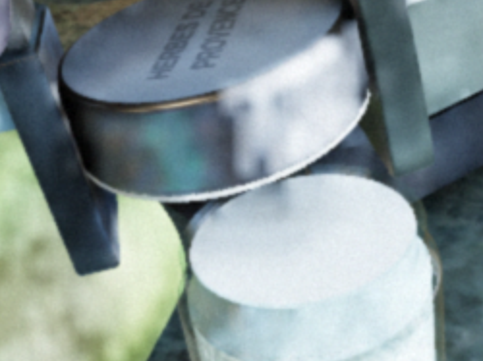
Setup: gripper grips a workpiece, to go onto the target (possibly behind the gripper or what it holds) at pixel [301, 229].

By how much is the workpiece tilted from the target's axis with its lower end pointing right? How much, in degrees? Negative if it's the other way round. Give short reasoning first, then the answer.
Lower end at (223, 115)
10 mm back along its center line: (207, 56)
If it were straight, that would be at (211, 55)
The difference has a component of 3.8 px left
At about 6.88 px/mm, that's 3.8 / 6.88 = 0.6 mm
Its top leans asin(0.6 / 10) = 3° that way, so its lower end points right
Final answer: 3
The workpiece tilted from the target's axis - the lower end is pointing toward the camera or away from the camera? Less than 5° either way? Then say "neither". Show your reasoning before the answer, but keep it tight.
If it were straight, the workpiece would be seen about 63° from end-on
It's seen about 63° from end-on
Its top leans 63 - 63 = 0°
Final answer: neither
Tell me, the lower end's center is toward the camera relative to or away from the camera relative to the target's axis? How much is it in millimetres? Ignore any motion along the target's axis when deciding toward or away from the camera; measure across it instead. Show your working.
Lower end at (223, 115), target at (301, 229)
Gap along the axis ≈ 22.4 mm
Pushed straight on, it lands at (247, 235)
Its miss has a component of 4.5 px away from the camera
Scale that way ≈ 3.55 px/mm
Offset = 4.5 / 3.55 = 1.3 mm
Final answer: Away, 1.3 mm
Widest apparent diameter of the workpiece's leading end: 299 px
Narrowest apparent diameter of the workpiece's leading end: 140 px
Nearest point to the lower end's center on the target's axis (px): (281, 108)
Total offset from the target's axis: 8.7 mm
